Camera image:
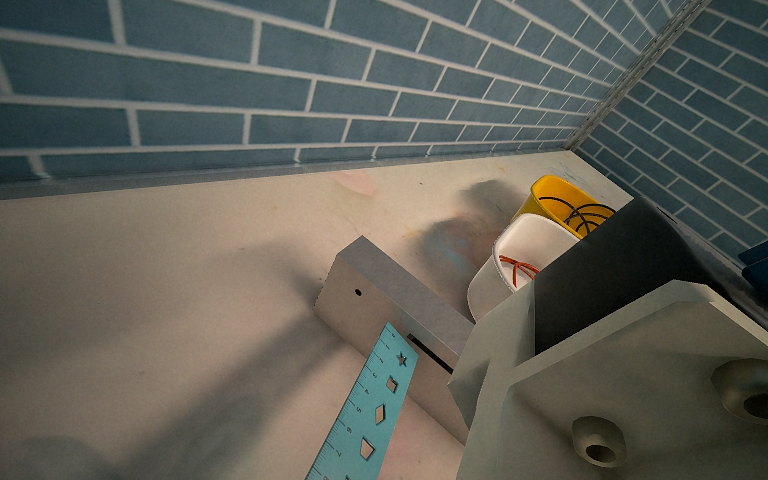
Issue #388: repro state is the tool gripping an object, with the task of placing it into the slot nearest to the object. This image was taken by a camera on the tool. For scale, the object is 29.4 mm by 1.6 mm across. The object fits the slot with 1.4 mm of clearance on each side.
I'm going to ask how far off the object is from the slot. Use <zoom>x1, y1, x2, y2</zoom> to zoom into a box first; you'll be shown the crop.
<zoom>270, 180, 570, 480</zoom>
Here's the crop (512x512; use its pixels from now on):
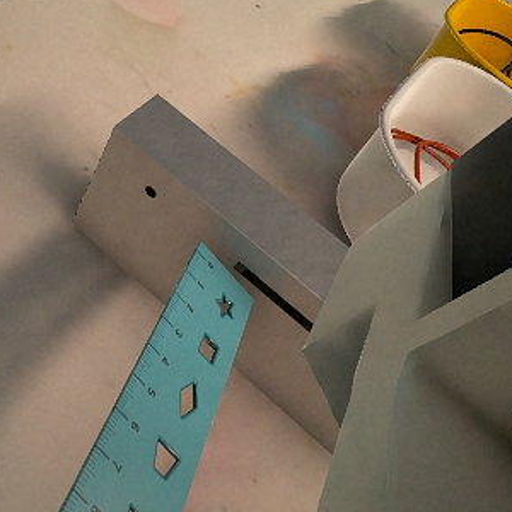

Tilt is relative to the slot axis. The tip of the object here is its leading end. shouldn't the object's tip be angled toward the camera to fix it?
yes

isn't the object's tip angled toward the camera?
no

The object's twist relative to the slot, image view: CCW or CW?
CW

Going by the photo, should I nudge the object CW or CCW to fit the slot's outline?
Nudge it 19° CCW.

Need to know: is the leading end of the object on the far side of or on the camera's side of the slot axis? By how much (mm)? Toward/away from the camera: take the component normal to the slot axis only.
0.9 mm to the camera's side
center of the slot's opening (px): [279, 301]
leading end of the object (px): [226, 271]
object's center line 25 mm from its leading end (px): [203, 325]
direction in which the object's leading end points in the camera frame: [0.34, -0.42, 0.84]
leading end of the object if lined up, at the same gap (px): [275, 308]
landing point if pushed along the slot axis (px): [230, 264]
